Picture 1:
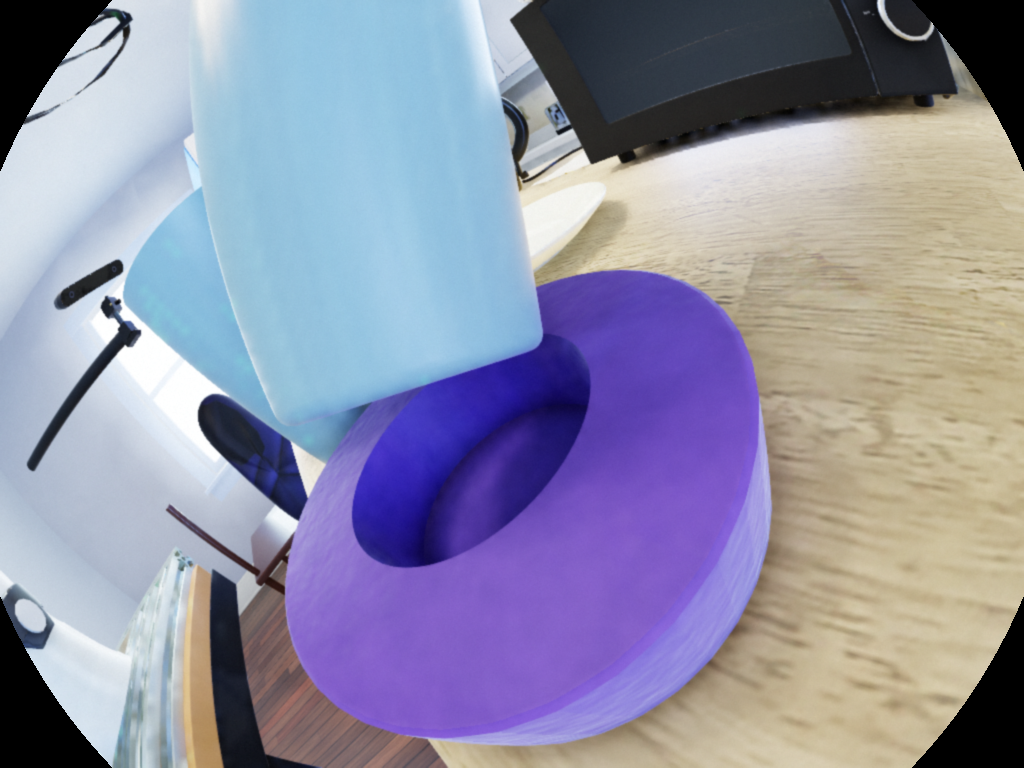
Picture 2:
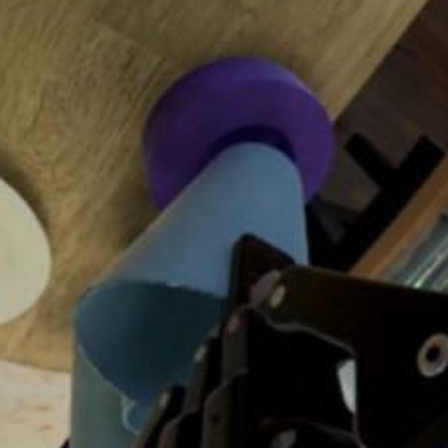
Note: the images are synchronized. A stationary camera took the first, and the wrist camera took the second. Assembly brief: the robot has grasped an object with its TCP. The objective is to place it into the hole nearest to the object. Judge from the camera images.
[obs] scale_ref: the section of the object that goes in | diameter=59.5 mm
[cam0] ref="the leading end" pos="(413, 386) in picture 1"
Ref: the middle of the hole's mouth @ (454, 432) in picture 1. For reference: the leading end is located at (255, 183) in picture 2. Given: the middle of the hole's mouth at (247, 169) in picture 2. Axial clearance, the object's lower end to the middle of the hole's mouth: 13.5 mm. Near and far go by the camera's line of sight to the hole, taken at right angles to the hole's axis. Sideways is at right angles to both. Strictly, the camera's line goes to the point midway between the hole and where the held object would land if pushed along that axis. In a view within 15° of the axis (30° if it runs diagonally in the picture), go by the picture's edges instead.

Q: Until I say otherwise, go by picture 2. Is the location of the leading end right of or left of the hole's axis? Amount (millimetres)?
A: 0.2 mm right
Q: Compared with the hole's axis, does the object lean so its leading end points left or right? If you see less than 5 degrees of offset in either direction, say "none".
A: Right
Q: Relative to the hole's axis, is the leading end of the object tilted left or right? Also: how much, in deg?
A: 24 degrees right
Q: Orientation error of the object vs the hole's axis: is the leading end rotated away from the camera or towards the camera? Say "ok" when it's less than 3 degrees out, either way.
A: Away
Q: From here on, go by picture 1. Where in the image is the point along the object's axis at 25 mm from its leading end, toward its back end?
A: (378, 265)
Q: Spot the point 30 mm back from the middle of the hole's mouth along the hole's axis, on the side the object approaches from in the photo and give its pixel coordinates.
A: (355, 323)
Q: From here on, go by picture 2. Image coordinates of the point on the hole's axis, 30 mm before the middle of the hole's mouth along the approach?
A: (265, 202)
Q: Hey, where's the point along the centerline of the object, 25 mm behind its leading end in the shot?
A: (246, 208)
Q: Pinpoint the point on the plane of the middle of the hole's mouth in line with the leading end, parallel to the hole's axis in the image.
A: (247, 169)
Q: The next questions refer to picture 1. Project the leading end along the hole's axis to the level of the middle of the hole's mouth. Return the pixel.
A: (455, 431)
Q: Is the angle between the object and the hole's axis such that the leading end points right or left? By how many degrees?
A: 25 degrees left
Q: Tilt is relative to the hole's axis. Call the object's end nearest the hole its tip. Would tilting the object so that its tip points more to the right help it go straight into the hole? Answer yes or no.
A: yes
